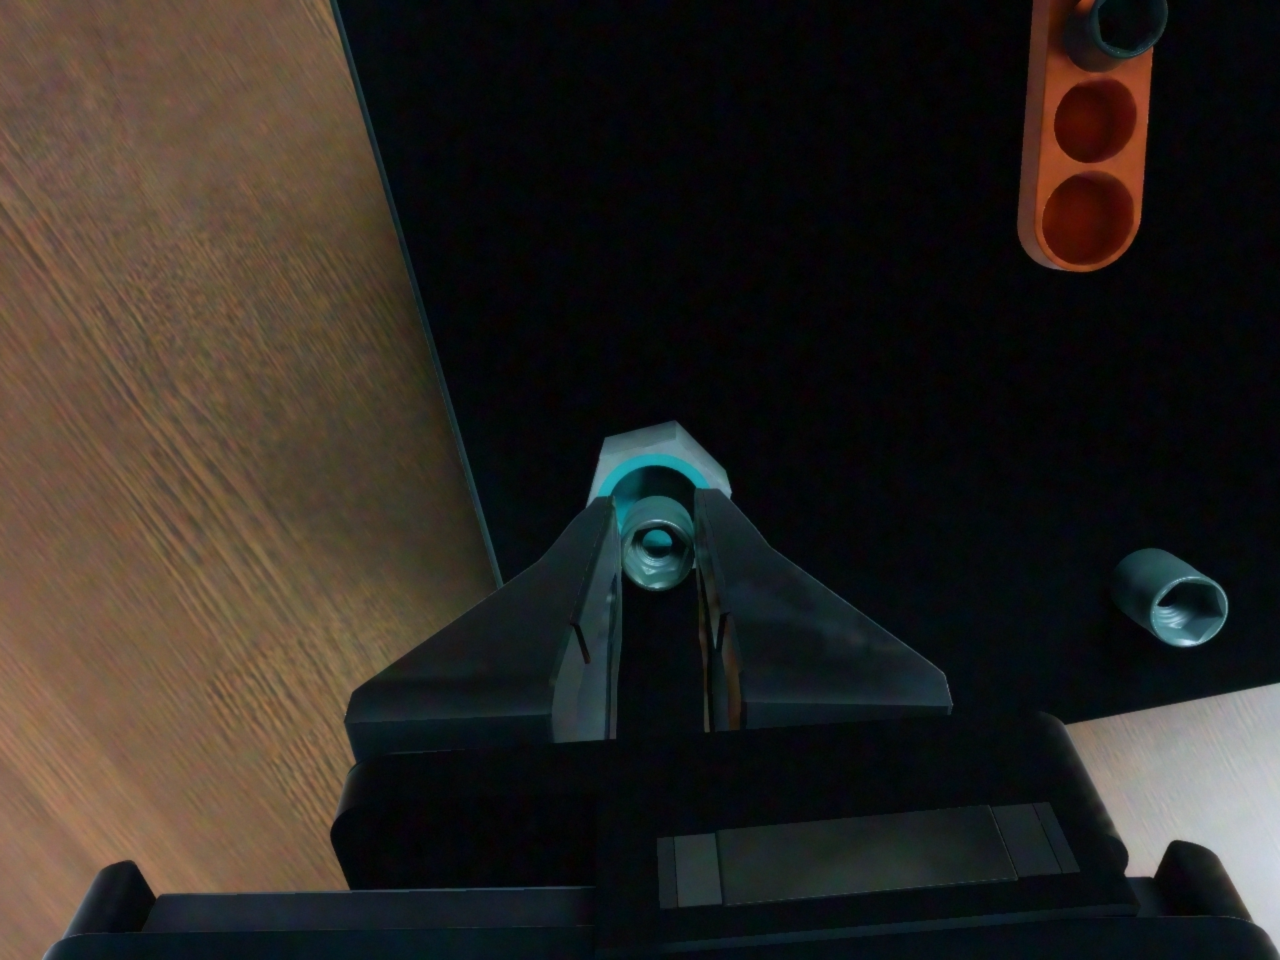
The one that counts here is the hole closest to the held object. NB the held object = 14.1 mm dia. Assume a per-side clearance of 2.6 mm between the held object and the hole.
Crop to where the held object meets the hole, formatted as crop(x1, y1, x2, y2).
crop(550, 400, 800, 650)
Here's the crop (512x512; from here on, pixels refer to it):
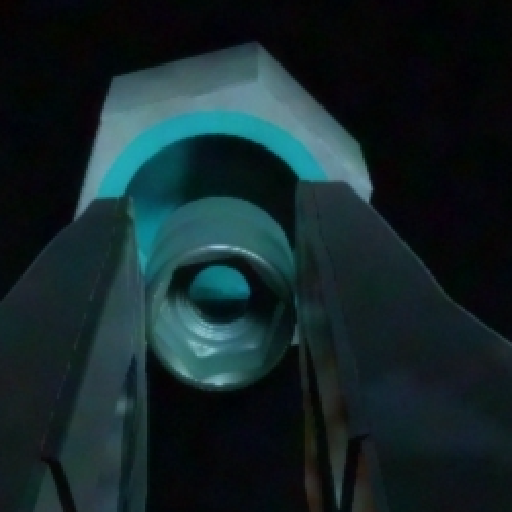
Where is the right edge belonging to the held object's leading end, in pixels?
(292, 268)
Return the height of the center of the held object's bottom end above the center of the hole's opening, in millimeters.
1
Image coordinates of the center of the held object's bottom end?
(219, 266)
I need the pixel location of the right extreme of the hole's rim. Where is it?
(315, 232)
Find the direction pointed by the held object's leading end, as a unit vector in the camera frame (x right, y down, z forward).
[0.02, -0.19, 0.98]
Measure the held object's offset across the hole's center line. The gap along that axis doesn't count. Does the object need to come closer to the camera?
Yes.
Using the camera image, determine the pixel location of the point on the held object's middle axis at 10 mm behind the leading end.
(219, 293)
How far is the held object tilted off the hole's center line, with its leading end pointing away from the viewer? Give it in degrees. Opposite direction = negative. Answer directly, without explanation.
4
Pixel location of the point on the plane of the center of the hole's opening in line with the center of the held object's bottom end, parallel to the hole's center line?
(219, 262)
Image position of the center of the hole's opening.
(215, 230)
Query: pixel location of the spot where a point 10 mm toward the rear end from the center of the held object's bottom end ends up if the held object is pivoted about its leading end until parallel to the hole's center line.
(219, 299)
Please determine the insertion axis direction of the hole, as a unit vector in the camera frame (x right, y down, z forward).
[0.02, -0.25, 0.97]
